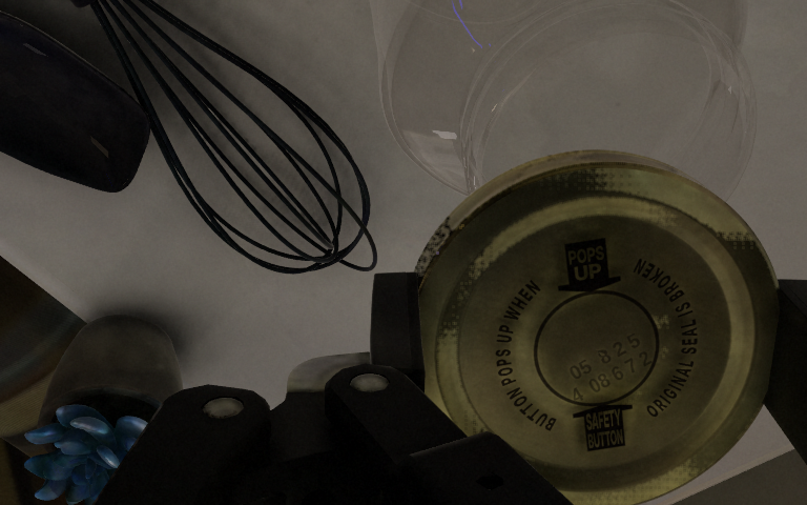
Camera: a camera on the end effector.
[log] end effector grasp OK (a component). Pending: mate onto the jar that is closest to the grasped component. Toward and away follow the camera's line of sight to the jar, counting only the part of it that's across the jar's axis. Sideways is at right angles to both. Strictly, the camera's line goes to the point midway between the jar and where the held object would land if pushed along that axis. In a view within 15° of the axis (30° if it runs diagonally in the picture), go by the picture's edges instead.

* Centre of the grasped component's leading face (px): (582, 326)
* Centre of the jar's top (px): (616, 161)
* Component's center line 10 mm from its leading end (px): (594, 348)
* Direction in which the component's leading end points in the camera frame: [-0.03, -0.31, 0.95]
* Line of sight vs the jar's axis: 39°
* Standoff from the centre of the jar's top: 34 mm
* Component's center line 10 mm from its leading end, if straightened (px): (598, 366)
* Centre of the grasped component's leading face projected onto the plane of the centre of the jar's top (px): (537, 213)

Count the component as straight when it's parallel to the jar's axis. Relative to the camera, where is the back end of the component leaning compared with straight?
Toward the camera

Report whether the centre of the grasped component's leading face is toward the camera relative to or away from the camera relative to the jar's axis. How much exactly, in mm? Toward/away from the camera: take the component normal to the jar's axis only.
Away, 4 mm
